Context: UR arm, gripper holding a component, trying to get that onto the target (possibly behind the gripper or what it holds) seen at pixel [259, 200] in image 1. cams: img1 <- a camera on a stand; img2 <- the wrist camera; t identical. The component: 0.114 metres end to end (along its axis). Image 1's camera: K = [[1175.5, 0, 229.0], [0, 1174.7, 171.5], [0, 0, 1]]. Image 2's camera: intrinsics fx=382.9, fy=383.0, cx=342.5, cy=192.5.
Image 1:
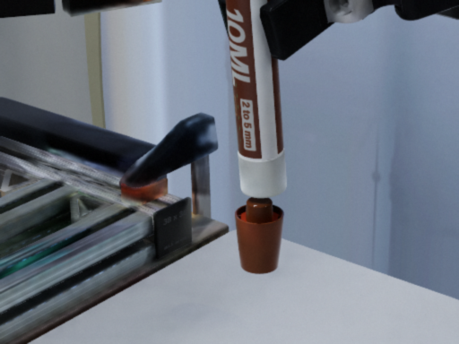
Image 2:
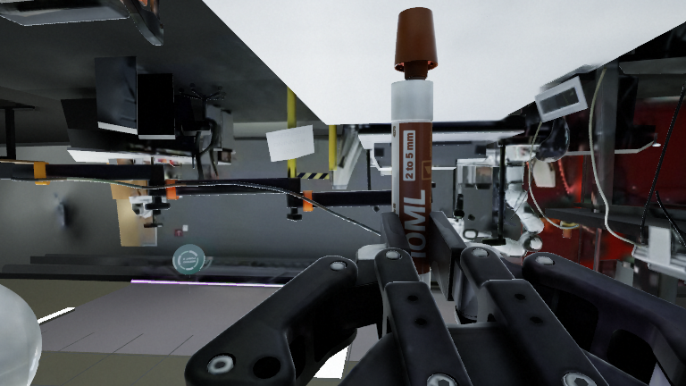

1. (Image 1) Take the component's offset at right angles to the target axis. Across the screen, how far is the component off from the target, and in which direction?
1.8 mm to the right
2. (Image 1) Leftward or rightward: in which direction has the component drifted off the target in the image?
Rightward
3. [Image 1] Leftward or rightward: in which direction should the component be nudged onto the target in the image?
Leftward
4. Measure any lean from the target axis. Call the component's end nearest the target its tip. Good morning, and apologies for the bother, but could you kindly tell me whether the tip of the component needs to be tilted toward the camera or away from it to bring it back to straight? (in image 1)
Toward
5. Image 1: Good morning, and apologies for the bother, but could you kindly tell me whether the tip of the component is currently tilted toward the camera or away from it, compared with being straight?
Away
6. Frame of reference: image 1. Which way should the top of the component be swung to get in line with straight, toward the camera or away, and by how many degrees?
Away from the camera, 4°
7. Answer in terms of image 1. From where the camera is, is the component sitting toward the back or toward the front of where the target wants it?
back
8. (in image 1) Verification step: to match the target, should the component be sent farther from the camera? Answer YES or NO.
NO
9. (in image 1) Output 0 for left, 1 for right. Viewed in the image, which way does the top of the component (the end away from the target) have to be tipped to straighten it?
1
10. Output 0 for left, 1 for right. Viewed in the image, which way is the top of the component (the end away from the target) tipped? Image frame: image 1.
0
